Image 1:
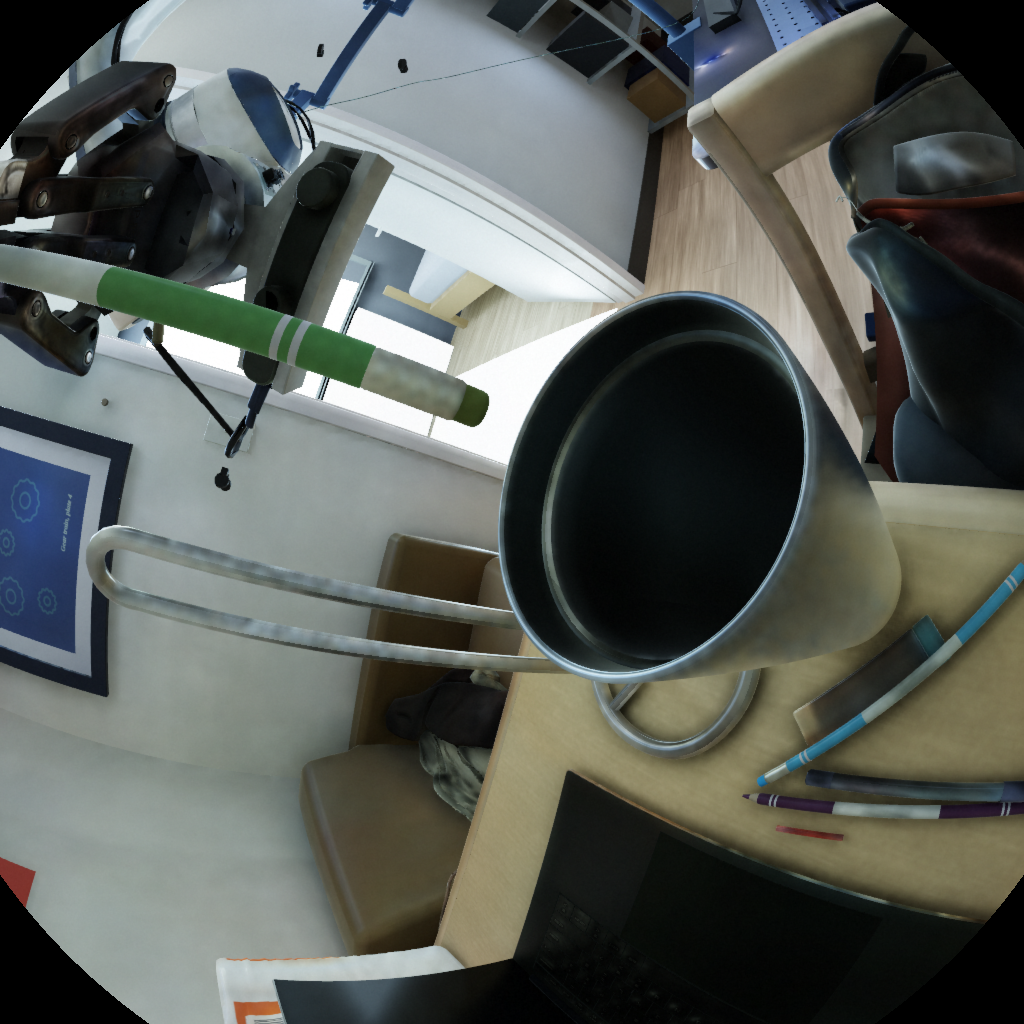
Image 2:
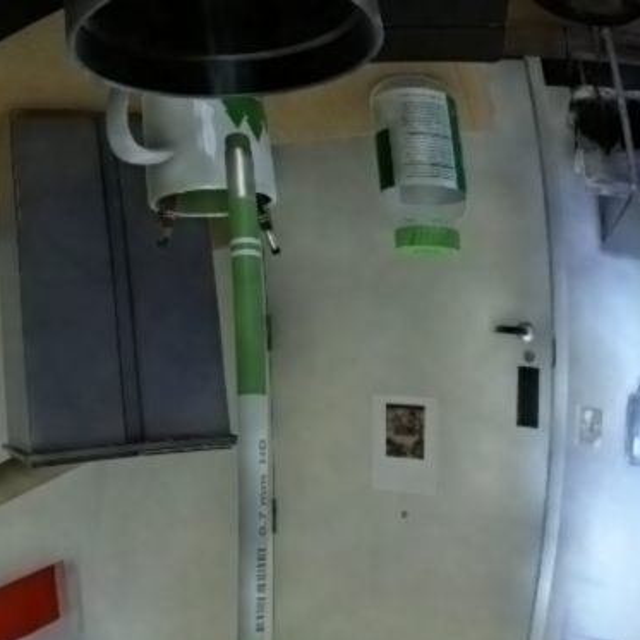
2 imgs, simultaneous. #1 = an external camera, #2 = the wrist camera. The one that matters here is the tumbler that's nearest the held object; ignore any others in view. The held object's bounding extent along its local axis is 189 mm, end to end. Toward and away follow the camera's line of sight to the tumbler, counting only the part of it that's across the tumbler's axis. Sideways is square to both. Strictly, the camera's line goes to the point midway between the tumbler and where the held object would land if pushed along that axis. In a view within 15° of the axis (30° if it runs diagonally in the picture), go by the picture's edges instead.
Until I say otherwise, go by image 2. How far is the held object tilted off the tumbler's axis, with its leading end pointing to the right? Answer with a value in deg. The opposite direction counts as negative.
1
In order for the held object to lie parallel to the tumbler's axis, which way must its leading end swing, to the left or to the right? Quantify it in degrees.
Left, 1°
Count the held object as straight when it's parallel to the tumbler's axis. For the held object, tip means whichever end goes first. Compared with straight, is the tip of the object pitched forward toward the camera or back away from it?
The tip is pitched back away from the camera.
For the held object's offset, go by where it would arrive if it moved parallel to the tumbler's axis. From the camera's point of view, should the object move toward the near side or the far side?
Toward the far side.
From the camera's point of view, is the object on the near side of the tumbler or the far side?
The near side.
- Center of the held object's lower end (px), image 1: (483, 411)
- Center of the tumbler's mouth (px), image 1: (611, 467)
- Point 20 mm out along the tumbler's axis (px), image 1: (528, 431)
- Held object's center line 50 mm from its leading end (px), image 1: (192, 309)
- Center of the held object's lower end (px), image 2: (237, 136)
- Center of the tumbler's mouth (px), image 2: (226, 45)
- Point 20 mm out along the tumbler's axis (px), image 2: (233, 110)
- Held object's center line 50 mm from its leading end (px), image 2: (249, 320)
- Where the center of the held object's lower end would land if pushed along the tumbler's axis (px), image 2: (226, 43)
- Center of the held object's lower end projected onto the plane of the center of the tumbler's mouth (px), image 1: (607, 464)
